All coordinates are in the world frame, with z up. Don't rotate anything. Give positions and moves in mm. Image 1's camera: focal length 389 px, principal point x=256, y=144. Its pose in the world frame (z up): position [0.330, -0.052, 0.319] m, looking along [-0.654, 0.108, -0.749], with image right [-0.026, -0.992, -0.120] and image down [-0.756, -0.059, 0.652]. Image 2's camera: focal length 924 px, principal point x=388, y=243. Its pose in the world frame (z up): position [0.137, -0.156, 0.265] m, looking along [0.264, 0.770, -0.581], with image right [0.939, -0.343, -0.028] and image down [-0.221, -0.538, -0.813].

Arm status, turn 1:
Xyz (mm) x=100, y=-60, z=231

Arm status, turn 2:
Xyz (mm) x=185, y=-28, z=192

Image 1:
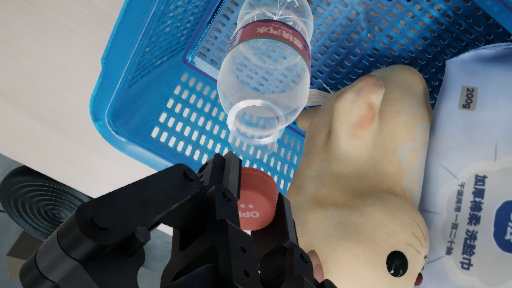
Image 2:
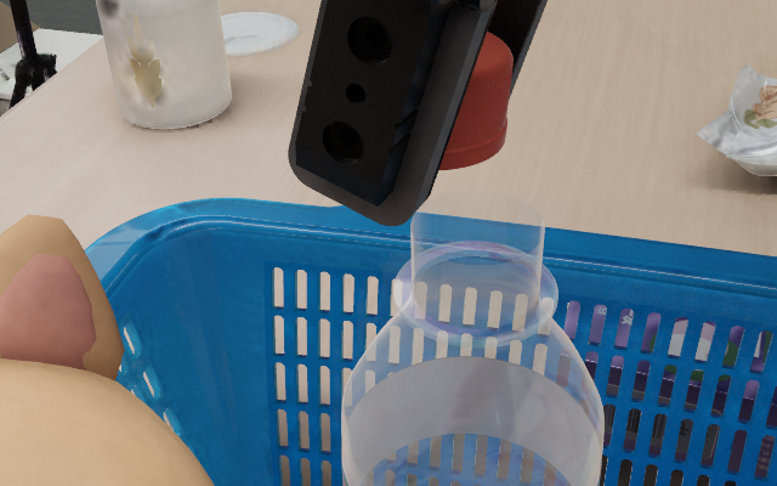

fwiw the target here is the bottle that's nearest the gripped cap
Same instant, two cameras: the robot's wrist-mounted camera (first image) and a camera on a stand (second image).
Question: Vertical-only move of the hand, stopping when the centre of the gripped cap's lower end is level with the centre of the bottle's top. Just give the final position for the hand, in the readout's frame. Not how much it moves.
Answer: x=185, y=-28, z=154

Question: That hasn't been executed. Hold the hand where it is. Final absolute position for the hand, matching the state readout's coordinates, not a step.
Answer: x=185, y=-28, z=192
